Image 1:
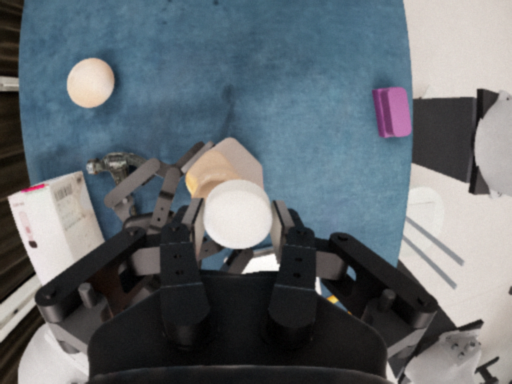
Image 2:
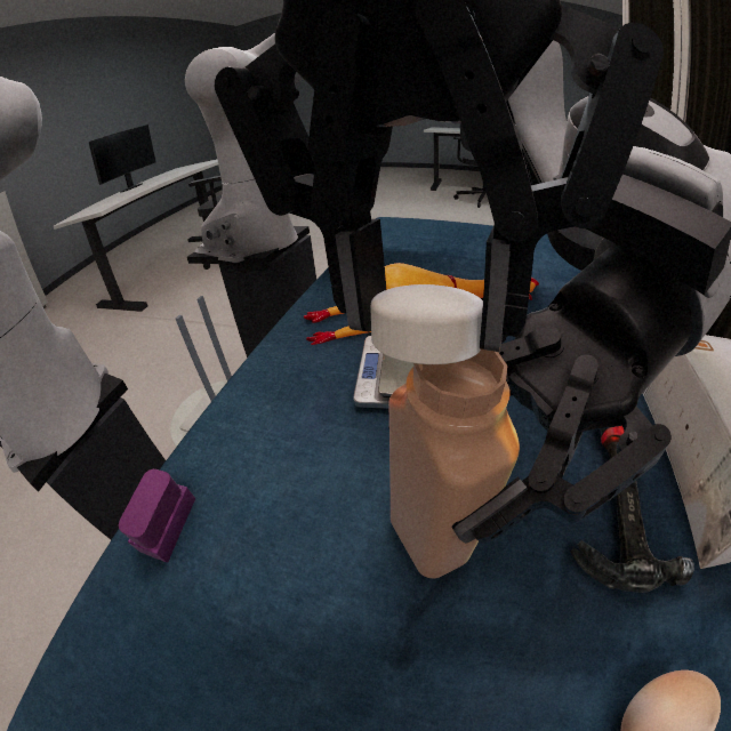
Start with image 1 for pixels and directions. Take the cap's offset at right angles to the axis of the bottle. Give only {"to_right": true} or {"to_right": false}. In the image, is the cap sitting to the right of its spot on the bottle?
{"to_right": true}
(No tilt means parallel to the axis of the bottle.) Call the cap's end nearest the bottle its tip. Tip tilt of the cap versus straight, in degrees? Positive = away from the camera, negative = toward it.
-11°
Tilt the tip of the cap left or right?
Right
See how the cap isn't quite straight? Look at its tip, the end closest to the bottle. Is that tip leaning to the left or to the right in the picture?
Left
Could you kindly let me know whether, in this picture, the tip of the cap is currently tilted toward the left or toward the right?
The tip is tilted toward the left.
